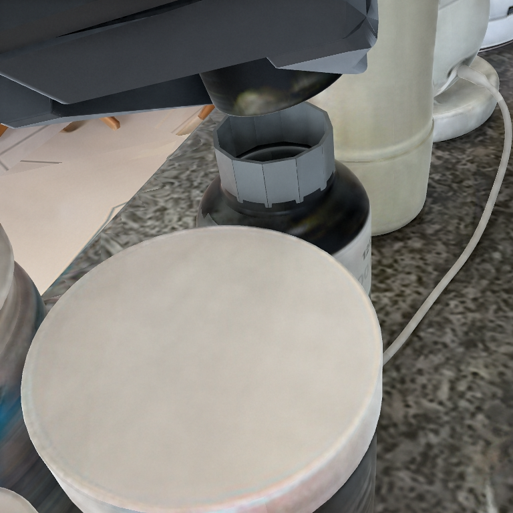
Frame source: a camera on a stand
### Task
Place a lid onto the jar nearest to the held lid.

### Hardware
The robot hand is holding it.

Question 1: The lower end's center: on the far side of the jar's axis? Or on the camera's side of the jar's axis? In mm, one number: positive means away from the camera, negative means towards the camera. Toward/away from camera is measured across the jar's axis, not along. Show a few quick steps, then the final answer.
Lower end at (281, 75), jar at (271, 129)
Gap along the axis ≈ 20.0 mm
Pushed straight on, it lands at (287, 130)
Its miss has a component of 3.7 px towards the camera
Scale that way ≈ 1.56 px/mm
Offset = 3.7 / 1.56 = 2.4 mm
=> -2.4
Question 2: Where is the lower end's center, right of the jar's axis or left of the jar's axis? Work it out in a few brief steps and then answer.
Lower end at (281, 75), jar at (271, 129)
Gap along the axis ≈ 20.0 mm
Pushed straight on, it lands at (287, 130)
Its miss has a component of 16.2 px right
Scale that way ≈ 2.99 px/mm
Offset = 16.2 / 2.99 = 5.4 mm
=> Right
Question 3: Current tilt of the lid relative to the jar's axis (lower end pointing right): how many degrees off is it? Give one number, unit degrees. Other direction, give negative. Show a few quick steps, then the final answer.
Lower end at (281, 75)
10 mm back along its center line: (271, 45)
If it were straight, that would be at (278, 44)
The difference has a component of 7.5 px left
At about 3.33 px/mm, that's 7.5 / 3.33 = 2.3 mm
Its top leans asin(2.3 / 10) = 13° that way, so its lower end points right
=> 13
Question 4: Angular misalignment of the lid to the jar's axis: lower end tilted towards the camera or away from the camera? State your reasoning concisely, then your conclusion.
Lower end at (281, 75)
10 mm back along its center line: (271, 45)
If it were straight, that would be at (278, 44)
The difference has a component of 0.4 px away from the camera
At about 1.4 px/mm, that's 0.4 / 1.4 = 0.3 mm
Its top leans asin(0.3 / 10) = 2° that way, so its lower end points towards the camera
=> Towards
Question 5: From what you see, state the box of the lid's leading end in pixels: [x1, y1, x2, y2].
[213, 36, 354, 119]
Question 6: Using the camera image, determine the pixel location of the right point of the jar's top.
(332, 121)
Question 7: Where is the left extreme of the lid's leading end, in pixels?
(212, 100)
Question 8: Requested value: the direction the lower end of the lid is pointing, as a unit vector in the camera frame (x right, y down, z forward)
[0.35, 0.70, 0.62]
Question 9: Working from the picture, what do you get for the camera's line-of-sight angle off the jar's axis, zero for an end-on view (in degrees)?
59
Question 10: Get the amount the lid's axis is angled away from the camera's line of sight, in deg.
66
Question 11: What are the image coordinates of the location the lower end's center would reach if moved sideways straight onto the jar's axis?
(264, 74)
